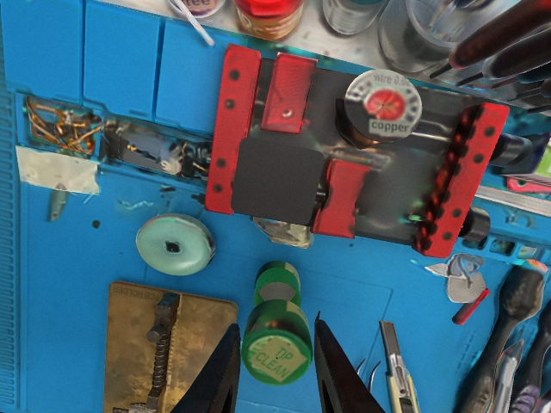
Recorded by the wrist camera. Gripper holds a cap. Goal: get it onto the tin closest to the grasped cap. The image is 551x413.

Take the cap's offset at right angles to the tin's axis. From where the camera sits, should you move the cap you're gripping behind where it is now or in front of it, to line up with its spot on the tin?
In front

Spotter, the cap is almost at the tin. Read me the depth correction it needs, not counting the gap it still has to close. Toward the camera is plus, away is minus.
+3.2 mm

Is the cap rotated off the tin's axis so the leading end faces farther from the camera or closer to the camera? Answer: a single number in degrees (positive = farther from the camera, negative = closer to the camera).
1

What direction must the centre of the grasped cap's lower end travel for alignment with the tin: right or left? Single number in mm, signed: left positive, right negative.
0.2

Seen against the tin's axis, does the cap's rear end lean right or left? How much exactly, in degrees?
0 degrees
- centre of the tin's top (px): [277, 301]
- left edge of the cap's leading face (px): [246, 326]
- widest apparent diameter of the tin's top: 48 px
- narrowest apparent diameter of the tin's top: 43 px
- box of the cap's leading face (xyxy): [246, 299, 308, 354]
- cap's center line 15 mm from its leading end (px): [277, 353]
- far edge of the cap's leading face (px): [277, 354]
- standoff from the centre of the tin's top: 15.3 mm
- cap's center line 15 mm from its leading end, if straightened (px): [277, 354]
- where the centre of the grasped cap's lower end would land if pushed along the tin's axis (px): [277, 306]
